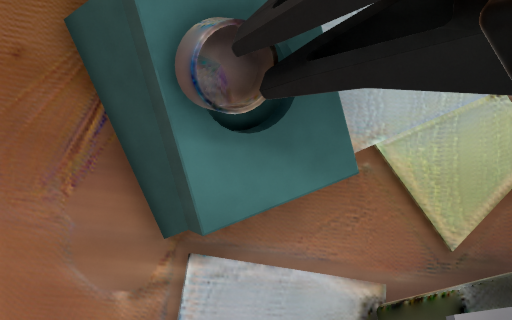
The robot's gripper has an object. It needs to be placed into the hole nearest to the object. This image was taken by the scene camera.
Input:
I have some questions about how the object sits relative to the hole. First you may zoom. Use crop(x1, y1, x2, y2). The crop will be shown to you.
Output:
crop(80, 0, 380, 300)
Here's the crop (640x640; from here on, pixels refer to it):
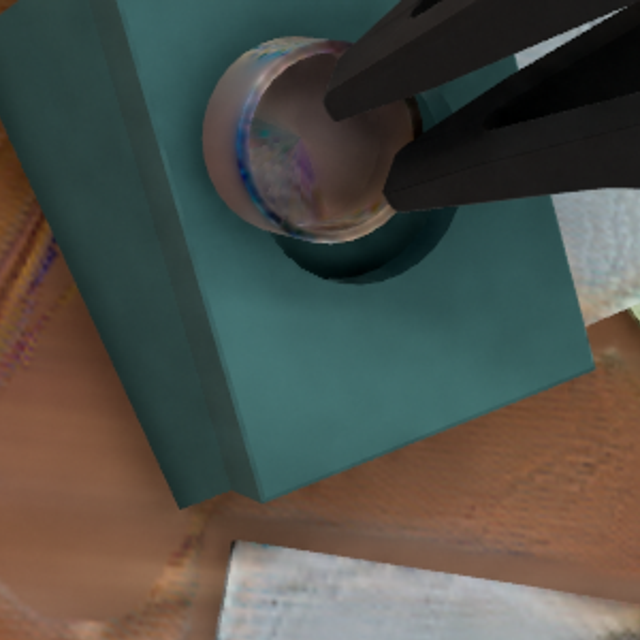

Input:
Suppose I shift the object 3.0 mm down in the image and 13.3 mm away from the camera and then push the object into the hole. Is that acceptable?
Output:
Yes. It's already straight, so go ahead.

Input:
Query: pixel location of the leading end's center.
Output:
(294, 135)

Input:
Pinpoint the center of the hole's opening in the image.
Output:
(361, 170)

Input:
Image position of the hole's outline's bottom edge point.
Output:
(341, 283)

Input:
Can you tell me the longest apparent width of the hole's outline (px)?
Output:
231

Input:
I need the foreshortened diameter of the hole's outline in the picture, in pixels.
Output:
208

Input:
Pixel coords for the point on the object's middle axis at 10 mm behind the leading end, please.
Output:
(324, 140)

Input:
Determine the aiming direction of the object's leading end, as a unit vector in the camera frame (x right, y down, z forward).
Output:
[-0.41, -0.13, 0.90]

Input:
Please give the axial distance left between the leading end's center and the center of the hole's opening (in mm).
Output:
5.5

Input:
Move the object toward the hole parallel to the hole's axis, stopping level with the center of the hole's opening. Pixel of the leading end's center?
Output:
(278, 133)
